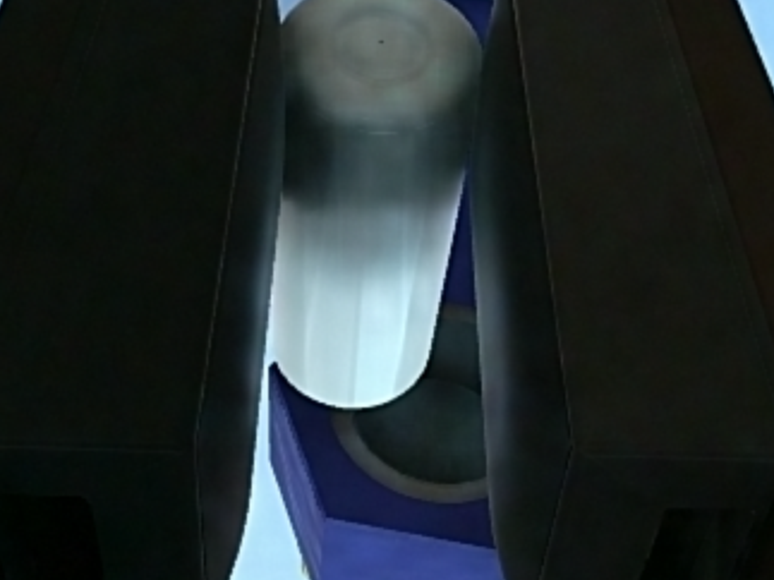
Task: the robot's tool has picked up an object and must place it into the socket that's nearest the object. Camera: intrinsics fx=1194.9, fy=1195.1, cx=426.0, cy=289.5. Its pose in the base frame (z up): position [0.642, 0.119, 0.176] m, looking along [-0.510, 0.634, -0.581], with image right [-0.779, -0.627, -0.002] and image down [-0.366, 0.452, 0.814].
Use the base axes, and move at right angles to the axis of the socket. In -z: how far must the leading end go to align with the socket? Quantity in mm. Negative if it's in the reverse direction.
3
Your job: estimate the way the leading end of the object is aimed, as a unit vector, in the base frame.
[-0.54, 0.84, -0.01]
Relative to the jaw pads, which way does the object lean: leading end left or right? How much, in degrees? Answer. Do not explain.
1° left
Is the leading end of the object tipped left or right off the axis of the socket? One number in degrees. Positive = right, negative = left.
0
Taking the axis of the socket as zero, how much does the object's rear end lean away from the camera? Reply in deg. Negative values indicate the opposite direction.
-1
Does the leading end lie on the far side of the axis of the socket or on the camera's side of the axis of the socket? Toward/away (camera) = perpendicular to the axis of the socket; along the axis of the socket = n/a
Camera's side
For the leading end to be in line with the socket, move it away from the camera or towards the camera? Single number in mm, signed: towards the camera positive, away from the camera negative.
-4
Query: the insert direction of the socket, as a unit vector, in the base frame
[-0.55, 0.84, 0.00]
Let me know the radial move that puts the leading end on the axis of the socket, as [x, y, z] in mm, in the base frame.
[-8.9, -5.8, -3.1]
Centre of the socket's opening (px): (443, 396)
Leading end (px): (351, 340)
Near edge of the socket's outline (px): (431, 482)
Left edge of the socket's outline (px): (348, 381)
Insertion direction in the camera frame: [-0.10, 0.58, 0.81]
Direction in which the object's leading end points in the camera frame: [-0.10, 0.57, 0.82]
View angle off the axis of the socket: 31°
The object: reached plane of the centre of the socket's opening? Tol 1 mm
No
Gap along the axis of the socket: 15 mm
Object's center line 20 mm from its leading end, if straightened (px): (363, 208)
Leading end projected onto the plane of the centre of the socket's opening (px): (344, 416)
